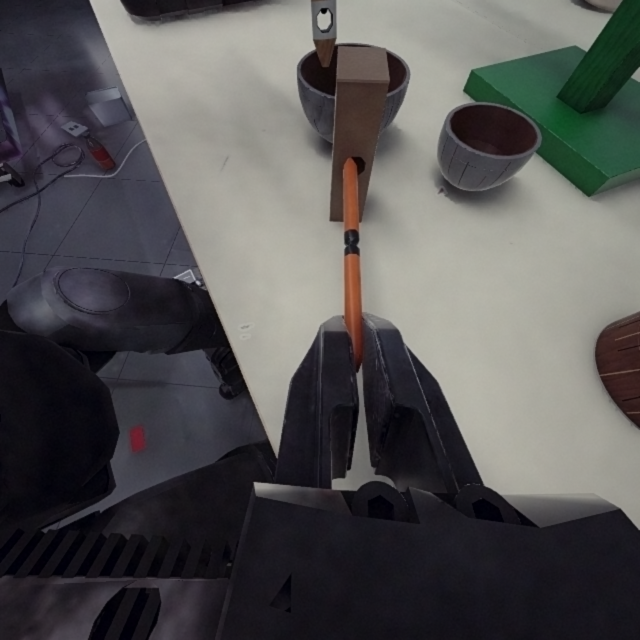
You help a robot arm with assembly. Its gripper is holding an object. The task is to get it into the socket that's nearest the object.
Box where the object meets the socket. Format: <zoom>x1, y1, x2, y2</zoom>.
<zoom>320, 100, 420, 200</zoom>
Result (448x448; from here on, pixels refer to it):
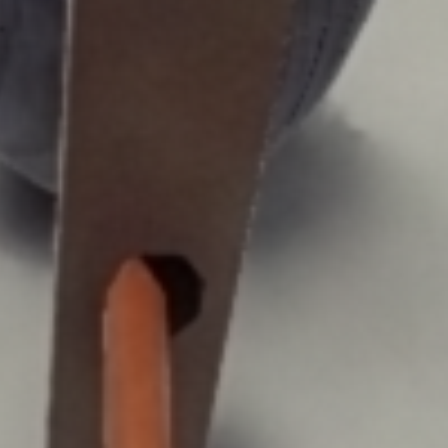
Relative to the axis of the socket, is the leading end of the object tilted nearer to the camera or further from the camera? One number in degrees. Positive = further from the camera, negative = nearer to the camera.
-1
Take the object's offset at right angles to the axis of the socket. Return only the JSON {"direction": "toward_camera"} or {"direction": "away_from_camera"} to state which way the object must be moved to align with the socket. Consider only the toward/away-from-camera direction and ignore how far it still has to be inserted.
{"direction": "away_from_camera"}
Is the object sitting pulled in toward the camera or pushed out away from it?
Pulled in toward the camera, 5.6 mm.
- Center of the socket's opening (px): [157, 297]
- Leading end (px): [134, 269]
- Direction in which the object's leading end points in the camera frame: [0.03, -0.92, 0.40]
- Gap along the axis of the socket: 2.6 mm
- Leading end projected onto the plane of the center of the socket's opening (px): [134, 254]
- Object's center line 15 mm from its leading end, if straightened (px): [134, 358]
